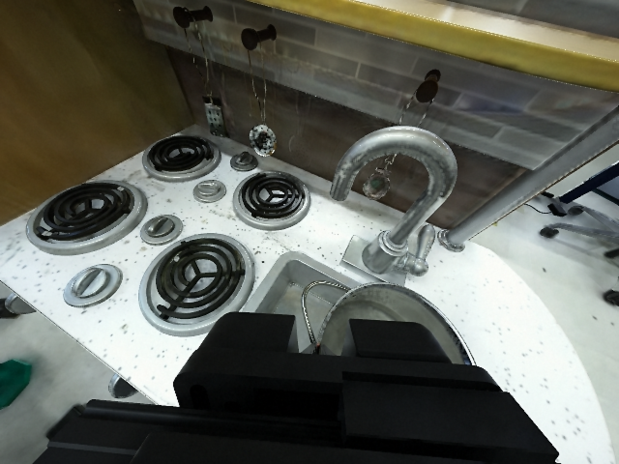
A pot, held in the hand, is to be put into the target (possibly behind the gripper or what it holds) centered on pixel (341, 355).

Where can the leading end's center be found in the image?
(365,366)
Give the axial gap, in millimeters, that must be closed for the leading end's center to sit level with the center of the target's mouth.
Can't tell exactly when looking along the axis: probably 14 to 41 mm. A side view would help.
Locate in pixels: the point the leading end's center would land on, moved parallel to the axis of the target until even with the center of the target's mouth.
(355,365)
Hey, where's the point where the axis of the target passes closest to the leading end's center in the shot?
(349,354)
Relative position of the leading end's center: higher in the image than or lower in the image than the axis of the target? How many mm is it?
8.9 mm lower
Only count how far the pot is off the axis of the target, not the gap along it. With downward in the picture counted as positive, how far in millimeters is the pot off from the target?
+8.9 mm
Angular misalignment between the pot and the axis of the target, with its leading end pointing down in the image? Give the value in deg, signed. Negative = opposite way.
-1
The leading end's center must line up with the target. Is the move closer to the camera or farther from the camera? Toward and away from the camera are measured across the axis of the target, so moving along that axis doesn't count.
closer
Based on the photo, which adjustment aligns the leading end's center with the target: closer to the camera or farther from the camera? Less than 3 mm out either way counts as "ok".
closer
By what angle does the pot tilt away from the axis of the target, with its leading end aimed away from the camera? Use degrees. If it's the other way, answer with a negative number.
-4
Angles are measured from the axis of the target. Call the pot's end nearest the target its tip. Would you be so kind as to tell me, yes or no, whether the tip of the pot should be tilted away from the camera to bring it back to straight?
Yes
